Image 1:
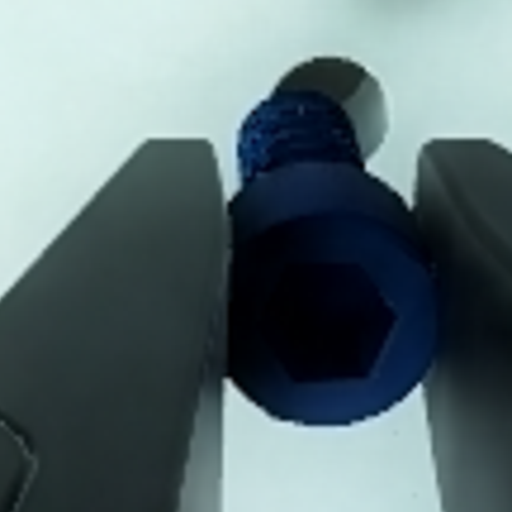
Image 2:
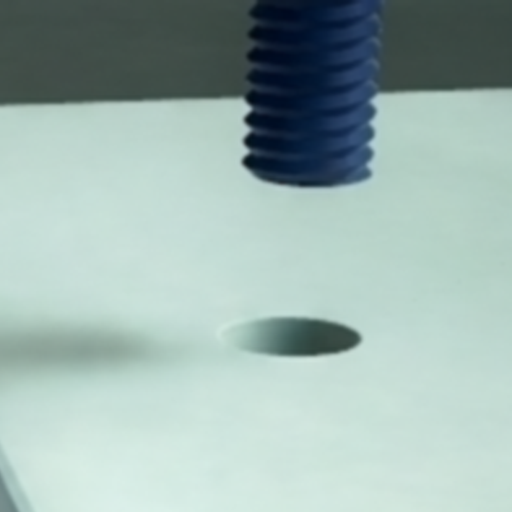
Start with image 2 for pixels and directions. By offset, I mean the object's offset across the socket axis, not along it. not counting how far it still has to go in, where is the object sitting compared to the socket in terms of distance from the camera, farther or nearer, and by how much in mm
nearer, 4 mm
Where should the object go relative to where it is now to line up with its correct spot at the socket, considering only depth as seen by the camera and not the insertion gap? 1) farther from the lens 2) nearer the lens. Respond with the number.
1
